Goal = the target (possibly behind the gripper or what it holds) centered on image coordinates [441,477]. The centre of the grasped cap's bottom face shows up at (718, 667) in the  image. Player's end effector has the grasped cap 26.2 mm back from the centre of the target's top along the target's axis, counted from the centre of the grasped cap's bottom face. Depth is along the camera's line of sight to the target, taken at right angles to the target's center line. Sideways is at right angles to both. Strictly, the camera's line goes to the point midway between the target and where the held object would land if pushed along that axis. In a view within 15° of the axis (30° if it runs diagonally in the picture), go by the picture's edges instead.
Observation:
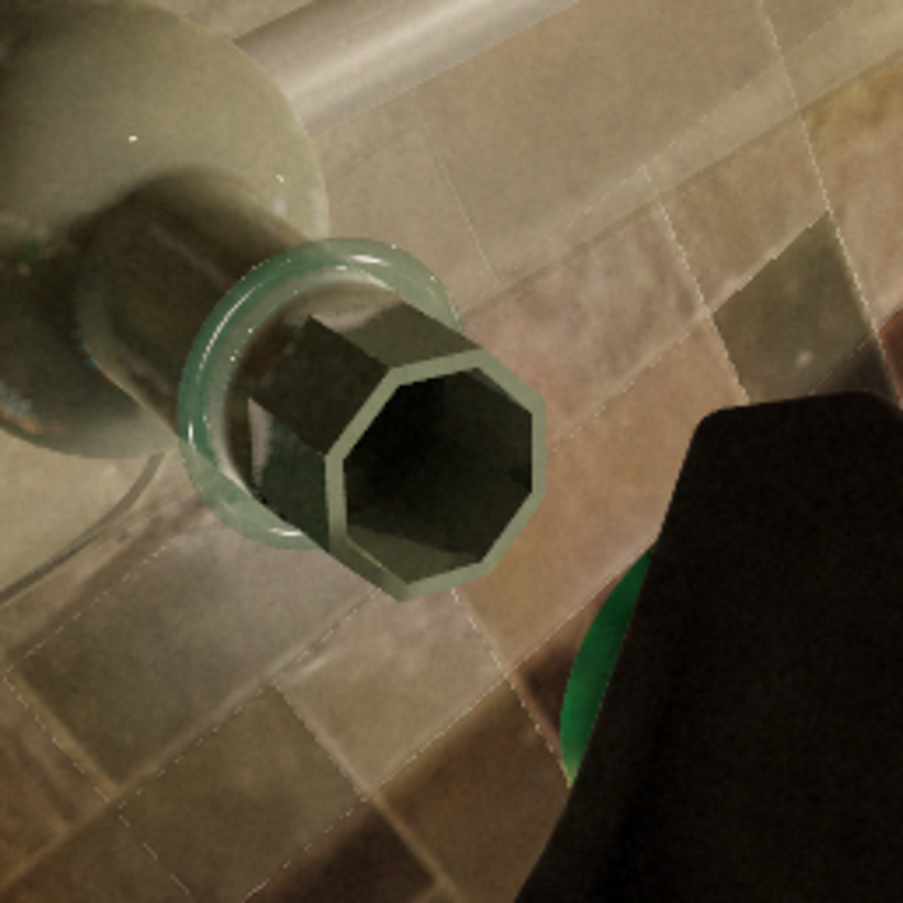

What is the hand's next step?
Move the grasped cap 6.3 mm towards the camera. Then push it straight on.
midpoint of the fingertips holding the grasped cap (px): (885, 514)
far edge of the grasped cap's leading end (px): (814, 726)
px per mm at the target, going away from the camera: 10.6
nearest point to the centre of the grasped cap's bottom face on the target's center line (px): (666, 628)
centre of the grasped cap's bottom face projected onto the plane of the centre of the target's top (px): (492, 517)
